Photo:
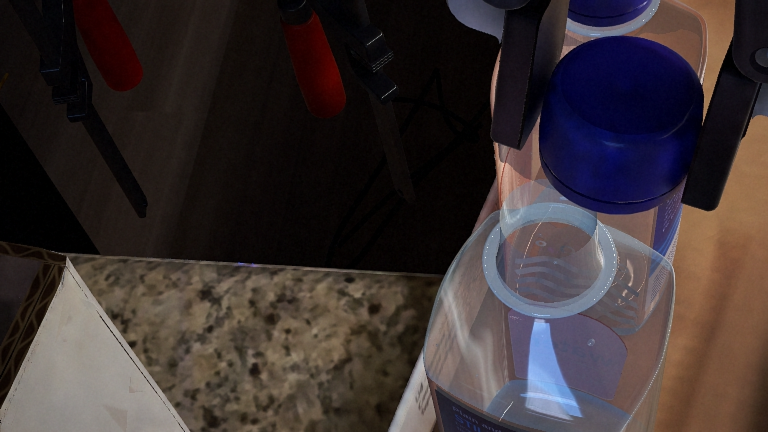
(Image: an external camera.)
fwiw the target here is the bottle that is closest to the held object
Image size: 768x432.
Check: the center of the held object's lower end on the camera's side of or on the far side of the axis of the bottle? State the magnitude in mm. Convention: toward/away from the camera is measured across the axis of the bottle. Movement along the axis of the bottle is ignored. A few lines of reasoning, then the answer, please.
Bottom at (612, 158), bottle at (548, 217)
Gap along the axis ≈ 32.5 mm
Pushed straight on, it lands at (607, 242)
Its miss has a component of 23.5 px towards the camera
Scale that way ≈ 3.62 px/mm
Offset = 23.5 / 3.62 = 6.5 mm
=> camera's side, 6.5 mm
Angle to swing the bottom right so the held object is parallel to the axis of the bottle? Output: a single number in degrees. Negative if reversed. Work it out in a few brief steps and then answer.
Bottom at (612, 158)
20 mm back along its center line: (625, 92)
If it were straight, that would be at (616, 96)
The difference has a component of 9.5 px right
At about 5.35 px/mm, that's 9.5 / 5.35 = 1.8 mm
Its rear end leans asin(1.8 / 20) = 5° that way, so its bottom points left
=> 5
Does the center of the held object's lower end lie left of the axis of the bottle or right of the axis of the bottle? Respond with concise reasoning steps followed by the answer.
Bottom at (612, 158), bottle at (548, 217)
Gap along the axis ≈ 32.5 mm
Pushed straight on, it lands at (607, 242)
Its miss has a component of 59.4 px right
Scale that way ≈ 4.36 px/mm
Offset = 59.4 / 4.36 = 13.6 mm
=> right
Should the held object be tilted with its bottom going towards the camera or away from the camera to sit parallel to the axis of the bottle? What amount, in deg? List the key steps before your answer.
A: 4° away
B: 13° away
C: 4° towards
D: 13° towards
If it were straight, the held object would be seen about 36° from end-on
It's seen about 40° from end-on
Its rear end leans 40 - 36 = 4° away from the camera, so its bottom points towards the camera
=> A
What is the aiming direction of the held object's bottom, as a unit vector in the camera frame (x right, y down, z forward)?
[0.04, 0.60, 0.80]
